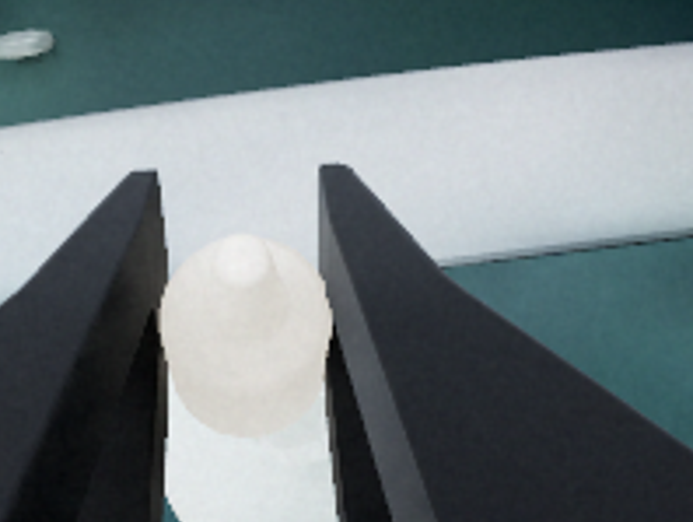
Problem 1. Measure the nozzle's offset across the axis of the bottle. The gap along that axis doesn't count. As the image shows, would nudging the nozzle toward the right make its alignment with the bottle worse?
No

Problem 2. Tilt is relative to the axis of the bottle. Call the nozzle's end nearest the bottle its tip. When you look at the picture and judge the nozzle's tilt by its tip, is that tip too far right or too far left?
The tip is too far left.
